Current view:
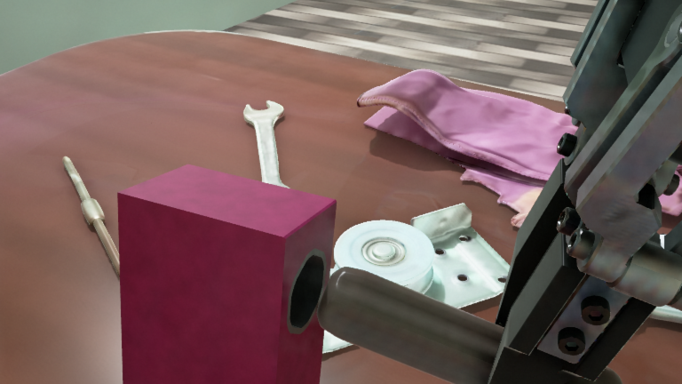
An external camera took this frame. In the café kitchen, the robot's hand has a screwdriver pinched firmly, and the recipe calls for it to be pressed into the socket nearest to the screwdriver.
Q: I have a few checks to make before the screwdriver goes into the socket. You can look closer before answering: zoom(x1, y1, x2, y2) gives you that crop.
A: zoom(200, 64, 520, 384)
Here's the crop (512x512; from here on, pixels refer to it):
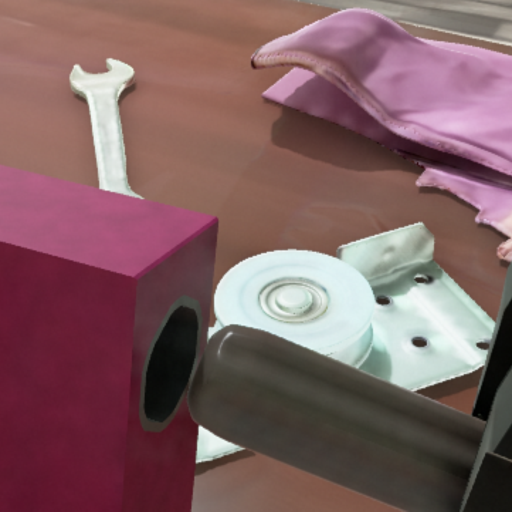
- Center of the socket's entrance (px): (172, 364)
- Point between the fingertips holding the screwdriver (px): (474, 505)
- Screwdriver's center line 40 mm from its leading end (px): (413, 453)
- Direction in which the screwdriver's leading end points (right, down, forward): [-0.93, -0.37, 0.05]
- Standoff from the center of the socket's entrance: 6.1 mm
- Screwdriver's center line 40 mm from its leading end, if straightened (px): (423, 433)
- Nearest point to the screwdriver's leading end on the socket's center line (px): (203, 373)
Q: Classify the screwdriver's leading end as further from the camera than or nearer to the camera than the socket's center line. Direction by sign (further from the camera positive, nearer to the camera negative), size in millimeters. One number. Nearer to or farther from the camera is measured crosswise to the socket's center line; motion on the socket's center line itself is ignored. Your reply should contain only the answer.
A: -3.7
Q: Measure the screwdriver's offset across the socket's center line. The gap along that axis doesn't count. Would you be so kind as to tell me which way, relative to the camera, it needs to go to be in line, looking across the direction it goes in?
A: Away from the camera
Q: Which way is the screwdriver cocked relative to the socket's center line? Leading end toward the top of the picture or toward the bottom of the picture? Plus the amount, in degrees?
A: Up, 5°
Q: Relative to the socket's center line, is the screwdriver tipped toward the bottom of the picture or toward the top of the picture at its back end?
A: Down
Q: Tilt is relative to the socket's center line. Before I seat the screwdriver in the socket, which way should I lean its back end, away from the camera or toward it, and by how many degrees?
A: Toward the camera, by 18 degrees.
